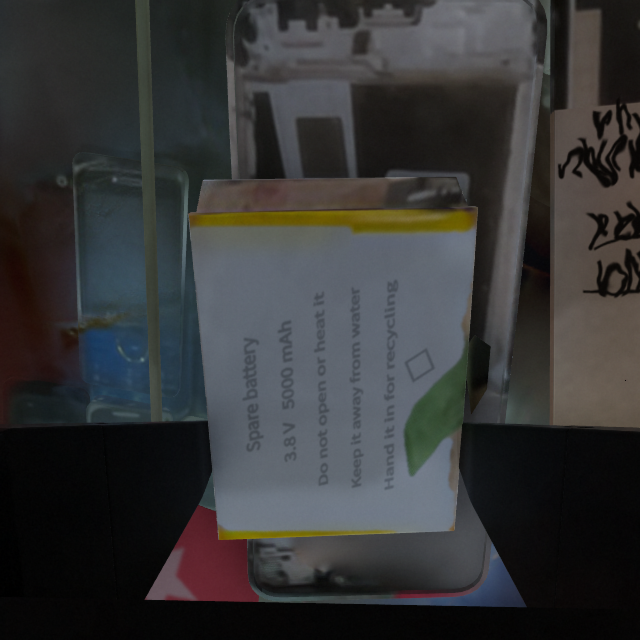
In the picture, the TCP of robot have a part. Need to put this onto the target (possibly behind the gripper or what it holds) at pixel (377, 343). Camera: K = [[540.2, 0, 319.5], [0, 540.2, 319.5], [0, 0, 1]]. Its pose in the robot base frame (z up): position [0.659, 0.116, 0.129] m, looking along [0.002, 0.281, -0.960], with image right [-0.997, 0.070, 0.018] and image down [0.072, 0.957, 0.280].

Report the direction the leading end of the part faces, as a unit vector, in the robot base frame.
[-0.01, -0.04, -1.00]
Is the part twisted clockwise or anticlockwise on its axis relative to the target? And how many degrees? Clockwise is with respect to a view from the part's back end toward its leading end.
Anticlockwise, 1°
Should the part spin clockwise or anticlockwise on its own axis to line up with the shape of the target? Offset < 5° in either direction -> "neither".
neither
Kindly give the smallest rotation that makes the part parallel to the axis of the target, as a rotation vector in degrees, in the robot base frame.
[2, -1, 0]
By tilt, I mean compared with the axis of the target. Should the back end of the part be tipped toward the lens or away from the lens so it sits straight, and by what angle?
Toward the lens, 2°
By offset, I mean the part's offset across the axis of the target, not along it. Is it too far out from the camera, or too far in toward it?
Too far out from the camera, 3 mm.
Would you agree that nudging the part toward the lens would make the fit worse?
No
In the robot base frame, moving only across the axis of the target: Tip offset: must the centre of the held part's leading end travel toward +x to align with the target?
No
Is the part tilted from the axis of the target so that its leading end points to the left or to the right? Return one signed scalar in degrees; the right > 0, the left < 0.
1
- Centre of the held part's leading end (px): (334, 371)
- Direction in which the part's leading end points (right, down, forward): [-0.01, -0.32, 0.95]
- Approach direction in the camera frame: [-0.02, -0.28, 0.96]
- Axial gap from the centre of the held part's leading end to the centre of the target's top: 3 mm
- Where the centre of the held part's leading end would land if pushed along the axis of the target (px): (334, 366)
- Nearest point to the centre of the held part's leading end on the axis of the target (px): (379, 347)
